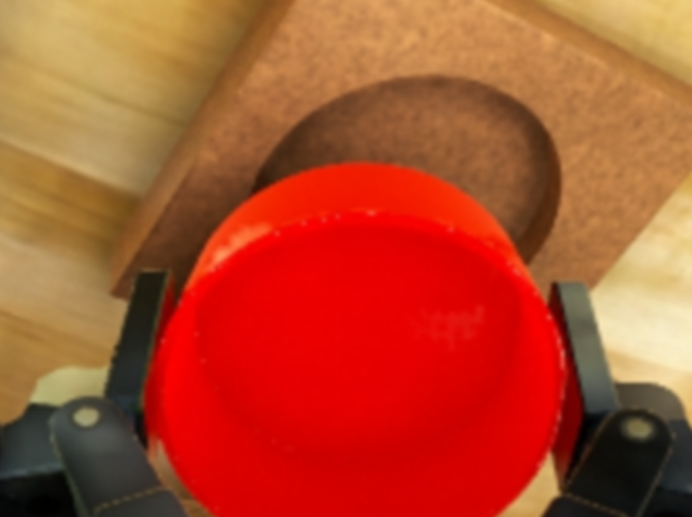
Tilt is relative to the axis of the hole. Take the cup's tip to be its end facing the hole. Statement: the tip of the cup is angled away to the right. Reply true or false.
true
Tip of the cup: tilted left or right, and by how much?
Right by 2.7°
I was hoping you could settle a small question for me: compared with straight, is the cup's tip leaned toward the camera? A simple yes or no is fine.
No
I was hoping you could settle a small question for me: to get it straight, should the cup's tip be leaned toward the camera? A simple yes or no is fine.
Yes
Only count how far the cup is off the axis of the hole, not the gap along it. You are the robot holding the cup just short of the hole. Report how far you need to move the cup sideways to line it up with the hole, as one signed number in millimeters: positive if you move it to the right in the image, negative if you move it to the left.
+16 mm
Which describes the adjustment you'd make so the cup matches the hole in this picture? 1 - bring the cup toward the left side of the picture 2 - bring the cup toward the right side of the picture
2
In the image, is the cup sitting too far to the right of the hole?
No
